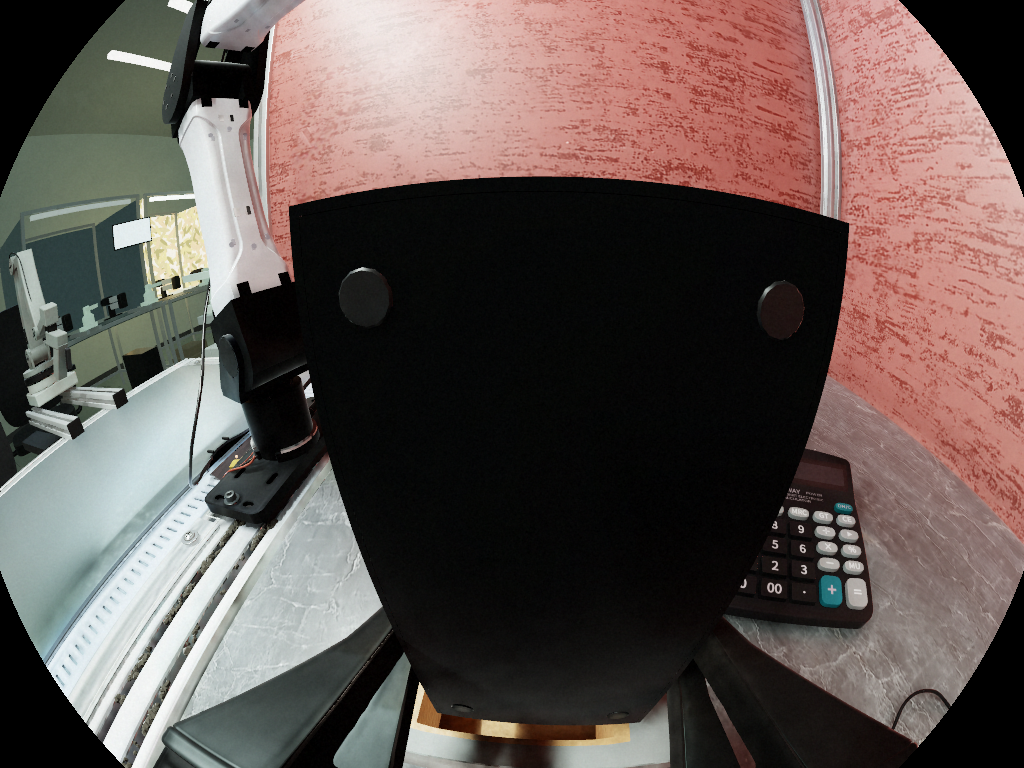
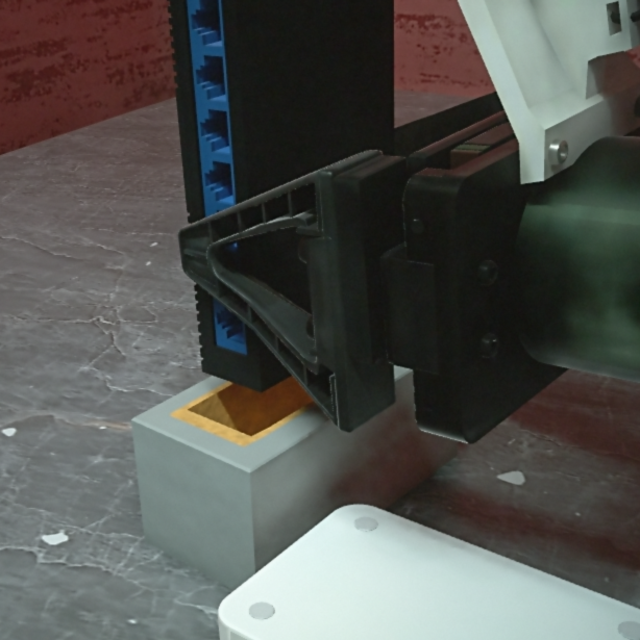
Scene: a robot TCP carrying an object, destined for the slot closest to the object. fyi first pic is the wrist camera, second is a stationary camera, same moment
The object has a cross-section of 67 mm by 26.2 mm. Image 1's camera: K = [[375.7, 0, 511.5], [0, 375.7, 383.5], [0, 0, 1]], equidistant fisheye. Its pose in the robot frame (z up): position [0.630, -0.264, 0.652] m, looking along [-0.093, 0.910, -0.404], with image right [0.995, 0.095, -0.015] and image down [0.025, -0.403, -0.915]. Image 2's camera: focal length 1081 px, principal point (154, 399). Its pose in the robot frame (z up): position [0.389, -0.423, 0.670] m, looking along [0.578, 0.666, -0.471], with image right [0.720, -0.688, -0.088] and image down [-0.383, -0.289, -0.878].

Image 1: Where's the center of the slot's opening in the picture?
(517, 704)

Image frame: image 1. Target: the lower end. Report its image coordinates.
(540, 692)

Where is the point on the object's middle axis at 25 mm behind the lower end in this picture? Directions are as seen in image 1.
(544, 664)

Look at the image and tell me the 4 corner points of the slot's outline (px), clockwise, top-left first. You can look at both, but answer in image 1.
(432, 661), (610, 673), (613, 738), (415, 723)

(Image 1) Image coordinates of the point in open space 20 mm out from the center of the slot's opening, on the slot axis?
(516, 687)

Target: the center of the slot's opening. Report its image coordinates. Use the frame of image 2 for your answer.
(291, 381)

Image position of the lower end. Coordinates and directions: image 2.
(300, 343)

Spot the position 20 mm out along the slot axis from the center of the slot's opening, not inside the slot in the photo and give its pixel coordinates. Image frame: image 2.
(289, 324)

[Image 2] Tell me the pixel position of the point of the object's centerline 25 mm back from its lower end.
(297, 271)

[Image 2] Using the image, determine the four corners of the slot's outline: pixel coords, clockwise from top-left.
(186, 409), (324, 333), (390, 354), (252, 437)

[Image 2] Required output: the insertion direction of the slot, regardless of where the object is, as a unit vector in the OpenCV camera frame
[0.09, 0.88, 0.47]

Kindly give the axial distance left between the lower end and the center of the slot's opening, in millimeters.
10 mm

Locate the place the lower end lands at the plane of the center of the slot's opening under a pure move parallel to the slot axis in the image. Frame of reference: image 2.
(301, 370)

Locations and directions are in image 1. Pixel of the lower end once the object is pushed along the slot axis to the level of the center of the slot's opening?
(539, 700)

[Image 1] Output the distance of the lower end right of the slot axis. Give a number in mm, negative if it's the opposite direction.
8

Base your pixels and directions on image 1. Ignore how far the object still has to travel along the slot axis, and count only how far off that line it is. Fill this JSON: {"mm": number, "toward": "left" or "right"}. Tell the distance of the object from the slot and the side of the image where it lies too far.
{"mm": 8, "toward": "right"}

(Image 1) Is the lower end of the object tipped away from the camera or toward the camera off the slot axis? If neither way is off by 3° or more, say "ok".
ok

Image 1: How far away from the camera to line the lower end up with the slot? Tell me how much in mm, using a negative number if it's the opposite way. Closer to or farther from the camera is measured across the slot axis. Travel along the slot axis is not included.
-2

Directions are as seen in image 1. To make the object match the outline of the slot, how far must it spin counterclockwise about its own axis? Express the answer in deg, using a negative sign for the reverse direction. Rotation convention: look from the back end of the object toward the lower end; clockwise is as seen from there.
0.4

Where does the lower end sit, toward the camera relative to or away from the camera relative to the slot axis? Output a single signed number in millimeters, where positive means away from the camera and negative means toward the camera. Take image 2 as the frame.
8

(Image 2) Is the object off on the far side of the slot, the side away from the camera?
Yes
